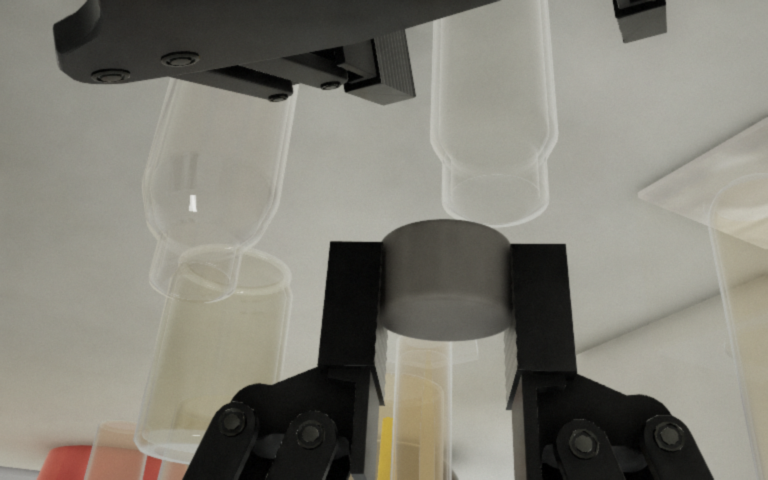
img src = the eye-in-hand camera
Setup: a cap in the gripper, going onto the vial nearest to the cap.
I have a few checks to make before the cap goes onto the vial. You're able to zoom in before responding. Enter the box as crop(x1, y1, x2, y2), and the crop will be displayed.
crop(280, 130, 580, 430)
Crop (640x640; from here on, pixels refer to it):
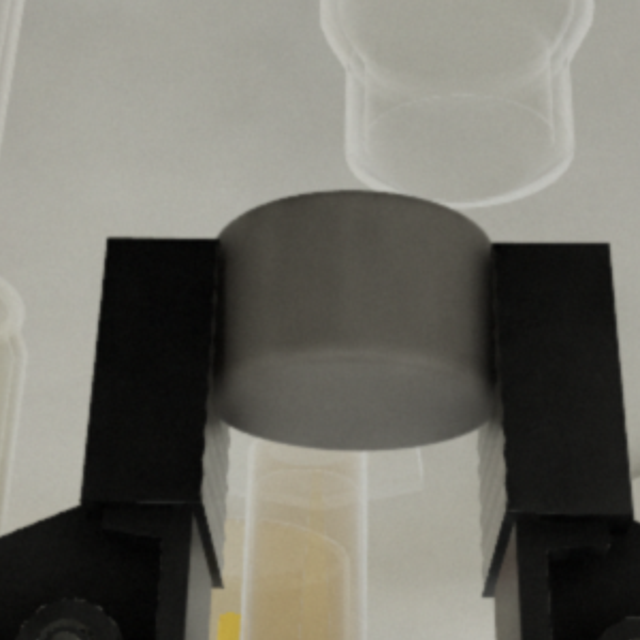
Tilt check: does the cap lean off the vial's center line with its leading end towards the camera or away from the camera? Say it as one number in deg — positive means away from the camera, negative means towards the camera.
-2.7
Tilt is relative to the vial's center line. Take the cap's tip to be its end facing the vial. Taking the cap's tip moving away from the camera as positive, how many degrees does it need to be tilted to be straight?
2.7°
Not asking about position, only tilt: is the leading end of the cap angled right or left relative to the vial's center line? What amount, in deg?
Right, 0.3°
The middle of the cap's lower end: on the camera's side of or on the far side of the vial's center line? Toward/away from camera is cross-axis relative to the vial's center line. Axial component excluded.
Far side
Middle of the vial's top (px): [460, 170]
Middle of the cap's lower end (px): [352, 250]
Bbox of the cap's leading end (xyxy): [212, 185, 493, 305]
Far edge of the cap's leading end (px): [356, 306]
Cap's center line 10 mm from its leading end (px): [350, 380]
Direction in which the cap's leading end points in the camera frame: [0.05, -0.90, 0.43]
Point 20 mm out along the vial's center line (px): [467, 434]
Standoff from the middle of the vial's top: 0.47 cm
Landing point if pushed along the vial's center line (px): [352, 194]
